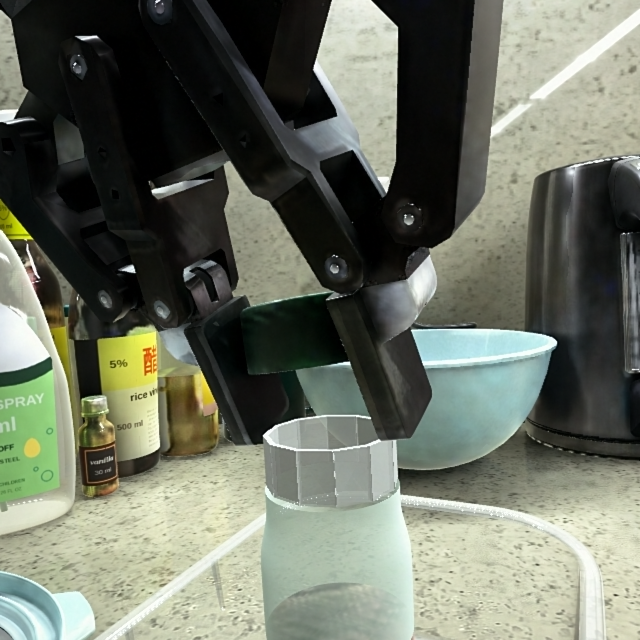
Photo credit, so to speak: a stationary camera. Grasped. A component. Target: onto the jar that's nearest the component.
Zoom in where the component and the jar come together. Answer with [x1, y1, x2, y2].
[210, 280, 480, 550]
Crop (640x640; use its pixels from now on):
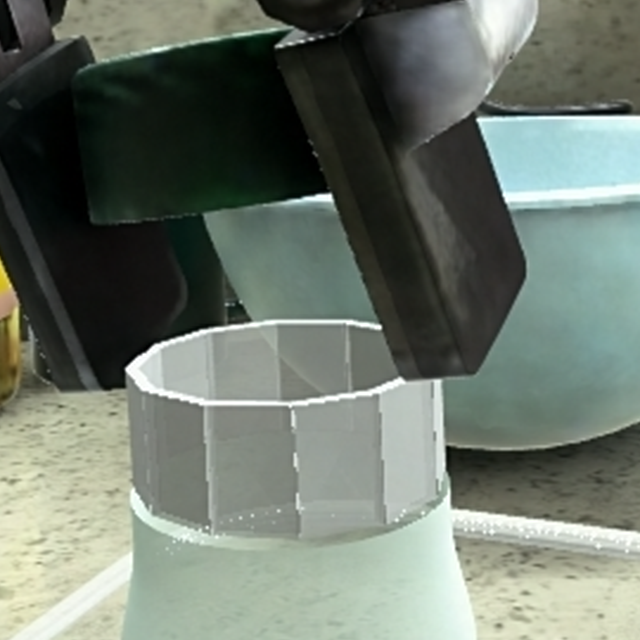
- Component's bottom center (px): (271, 197)
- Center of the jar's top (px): (283, 358)
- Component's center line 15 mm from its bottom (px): (250, 67)
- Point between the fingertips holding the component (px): (289, 351)
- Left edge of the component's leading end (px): (90, 226)
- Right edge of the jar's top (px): (438, 349)
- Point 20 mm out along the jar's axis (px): (273, 186)

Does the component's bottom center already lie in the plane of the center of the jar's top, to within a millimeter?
No
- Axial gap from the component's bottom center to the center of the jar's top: 18.8 mm
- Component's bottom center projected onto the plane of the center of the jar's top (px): (280, 358)
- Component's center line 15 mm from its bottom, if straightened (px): (263, 66)

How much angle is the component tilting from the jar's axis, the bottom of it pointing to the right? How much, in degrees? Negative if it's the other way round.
+6

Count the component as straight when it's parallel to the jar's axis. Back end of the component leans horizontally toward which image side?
Left

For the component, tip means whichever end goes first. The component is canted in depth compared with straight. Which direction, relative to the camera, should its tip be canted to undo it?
Away from the camera

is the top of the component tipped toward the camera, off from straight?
no
